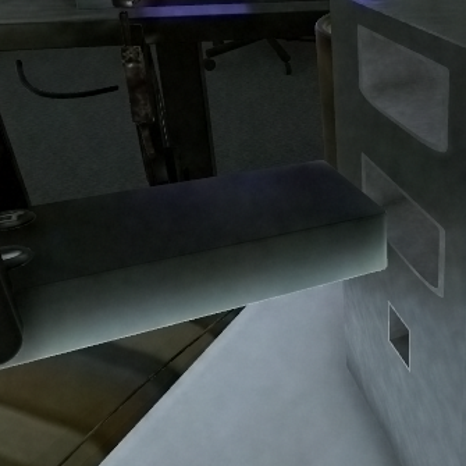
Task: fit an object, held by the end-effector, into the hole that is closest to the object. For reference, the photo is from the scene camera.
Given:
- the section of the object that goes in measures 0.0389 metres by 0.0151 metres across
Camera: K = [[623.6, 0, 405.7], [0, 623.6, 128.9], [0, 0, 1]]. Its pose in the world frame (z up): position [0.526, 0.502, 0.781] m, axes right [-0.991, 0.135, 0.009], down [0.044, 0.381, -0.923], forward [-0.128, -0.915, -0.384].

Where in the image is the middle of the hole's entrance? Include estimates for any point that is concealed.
[398, 220]
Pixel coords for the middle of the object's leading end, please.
[354, 211]
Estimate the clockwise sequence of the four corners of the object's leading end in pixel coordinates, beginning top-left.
[323, 158], [390, 211], [390, 275], [325, 210]
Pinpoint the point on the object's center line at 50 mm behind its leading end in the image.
[127, 258]
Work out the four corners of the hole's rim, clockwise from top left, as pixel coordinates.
[364, 157], [439, 228], [438, 296], [366, 214]
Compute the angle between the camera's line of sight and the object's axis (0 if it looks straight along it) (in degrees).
69°
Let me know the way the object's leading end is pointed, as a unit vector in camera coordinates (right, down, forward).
[0.88, -0.13, 0.45]
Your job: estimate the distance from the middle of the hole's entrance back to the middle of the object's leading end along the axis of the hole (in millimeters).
9 mm
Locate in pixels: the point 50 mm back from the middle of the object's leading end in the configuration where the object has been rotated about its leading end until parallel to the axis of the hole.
[128, 263]
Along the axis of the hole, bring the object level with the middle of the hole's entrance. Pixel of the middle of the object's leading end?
[389, 203]
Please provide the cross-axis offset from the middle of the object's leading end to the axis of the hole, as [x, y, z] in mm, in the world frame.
[-1.6, 4.9, -2.1]
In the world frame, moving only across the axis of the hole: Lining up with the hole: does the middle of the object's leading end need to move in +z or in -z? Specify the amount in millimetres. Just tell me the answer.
-z, 2 mm
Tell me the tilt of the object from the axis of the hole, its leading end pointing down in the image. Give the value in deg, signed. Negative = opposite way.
1
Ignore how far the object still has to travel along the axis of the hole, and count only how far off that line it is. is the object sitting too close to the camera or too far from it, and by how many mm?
too far from the camera, 3 mm
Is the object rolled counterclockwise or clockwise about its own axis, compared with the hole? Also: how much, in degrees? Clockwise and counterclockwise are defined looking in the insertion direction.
counterclockwise, 4°
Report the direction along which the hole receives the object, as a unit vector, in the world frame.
[-0.95, -0.31, 0.00]
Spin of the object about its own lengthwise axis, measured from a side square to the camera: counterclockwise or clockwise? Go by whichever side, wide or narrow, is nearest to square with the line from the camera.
clockwise
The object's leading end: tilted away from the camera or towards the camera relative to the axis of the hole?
away
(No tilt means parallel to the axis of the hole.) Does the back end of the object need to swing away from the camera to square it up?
Yes
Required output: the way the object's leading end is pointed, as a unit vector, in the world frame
[-0.94, -0.34, -0.04]
